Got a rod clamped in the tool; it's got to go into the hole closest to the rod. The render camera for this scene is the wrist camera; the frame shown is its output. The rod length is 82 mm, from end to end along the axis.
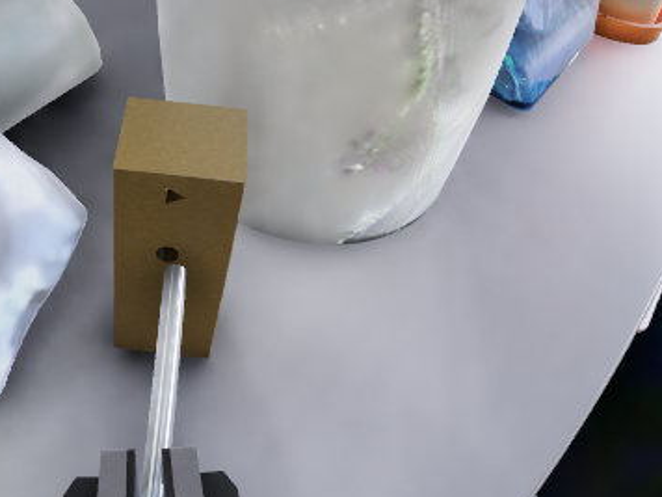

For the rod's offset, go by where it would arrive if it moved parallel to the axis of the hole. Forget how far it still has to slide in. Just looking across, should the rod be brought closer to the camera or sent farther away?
closer
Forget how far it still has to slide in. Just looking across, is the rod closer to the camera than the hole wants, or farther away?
farther away
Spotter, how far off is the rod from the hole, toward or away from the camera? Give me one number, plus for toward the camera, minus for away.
-2.0 mm
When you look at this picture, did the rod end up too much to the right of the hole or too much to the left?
right
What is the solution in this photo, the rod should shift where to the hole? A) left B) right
A
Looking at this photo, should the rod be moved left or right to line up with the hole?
It should be moved left.
